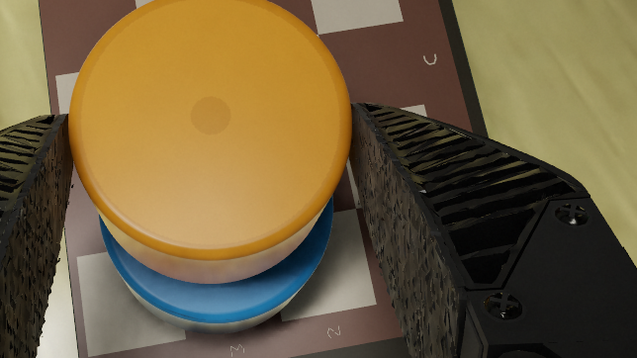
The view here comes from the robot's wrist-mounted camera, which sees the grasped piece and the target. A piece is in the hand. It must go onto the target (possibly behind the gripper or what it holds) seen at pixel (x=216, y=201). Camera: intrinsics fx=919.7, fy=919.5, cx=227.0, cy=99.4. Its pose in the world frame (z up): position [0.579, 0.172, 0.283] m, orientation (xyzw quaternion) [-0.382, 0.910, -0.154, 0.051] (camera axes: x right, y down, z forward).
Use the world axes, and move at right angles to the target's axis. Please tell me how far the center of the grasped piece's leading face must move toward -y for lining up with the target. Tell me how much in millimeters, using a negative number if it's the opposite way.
-4.1
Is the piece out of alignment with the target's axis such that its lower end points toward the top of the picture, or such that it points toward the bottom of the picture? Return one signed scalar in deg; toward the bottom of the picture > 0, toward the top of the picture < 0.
0
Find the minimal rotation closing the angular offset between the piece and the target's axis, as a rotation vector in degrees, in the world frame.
[0, 0, 0]
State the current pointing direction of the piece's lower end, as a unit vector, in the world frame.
[0.00, 0.00, -1.00]
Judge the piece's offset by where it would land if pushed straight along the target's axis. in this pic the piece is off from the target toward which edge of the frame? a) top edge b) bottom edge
a
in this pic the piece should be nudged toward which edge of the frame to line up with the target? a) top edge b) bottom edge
b
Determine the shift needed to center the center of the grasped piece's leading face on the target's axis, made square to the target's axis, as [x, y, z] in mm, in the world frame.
[-6.4, 4.1, 0.0]
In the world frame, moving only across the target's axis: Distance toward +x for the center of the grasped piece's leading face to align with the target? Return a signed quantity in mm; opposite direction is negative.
-6.4
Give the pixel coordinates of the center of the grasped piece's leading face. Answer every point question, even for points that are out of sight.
[210, 164]
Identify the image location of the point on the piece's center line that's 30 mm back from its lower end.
[210, 125]
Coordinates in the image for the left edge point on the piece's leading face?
[91, 164]
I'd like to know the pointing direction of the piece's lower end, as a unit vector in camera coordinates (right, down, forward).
[-0.02, 0.32, 0.95]
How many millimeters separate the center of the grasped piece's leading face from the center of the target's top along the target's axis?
Can't tell exactly from nearly end-on: probably 0 to 9 mm. A look from the side would settle it.
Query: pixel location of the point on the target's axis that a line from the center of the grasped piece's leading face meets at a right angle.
[216, 197]
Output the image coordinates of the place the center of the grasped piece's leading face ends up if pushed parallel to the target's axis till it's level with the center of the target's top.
[210, 169]
